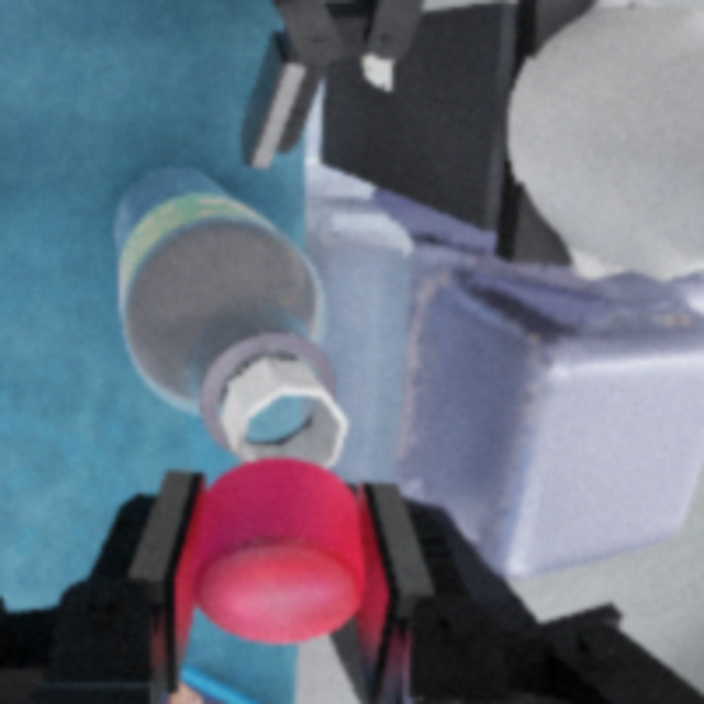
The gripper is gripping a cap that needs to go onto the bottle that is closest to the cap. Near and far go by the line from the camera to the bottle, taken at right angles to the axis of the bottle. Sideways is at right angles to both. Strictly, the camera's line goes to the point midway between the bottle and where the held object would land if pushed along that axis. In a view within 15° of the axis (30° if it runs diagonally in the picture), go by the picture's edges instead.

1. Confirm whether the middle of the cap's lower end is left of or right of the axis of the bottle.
Left

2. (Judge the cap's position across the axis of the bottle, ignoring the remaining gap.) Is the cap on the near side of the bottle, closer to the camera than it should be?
No

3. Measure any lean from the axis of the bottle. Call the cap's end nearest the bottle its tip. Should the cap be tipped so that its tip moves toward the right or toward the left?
Its tip should move toward the left.

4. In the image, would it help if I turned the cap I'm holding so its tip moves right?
No

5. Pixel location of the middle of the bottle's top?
[292, 438]

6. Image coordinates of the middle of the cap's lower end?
[279, 518]

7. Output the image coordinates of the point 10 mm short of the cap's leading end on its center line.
[278, 557]

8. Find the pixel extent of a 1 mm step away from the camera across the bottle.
4.1

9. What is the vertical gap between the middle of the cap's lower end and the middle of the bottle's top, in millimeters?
17.7 mm

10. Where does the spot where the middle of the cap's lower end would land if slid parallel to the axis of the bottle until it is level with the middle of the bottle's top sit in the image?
[258, 471]

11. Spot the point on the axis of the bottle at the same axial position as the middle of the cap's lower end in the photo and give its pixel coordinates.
[317, 483]
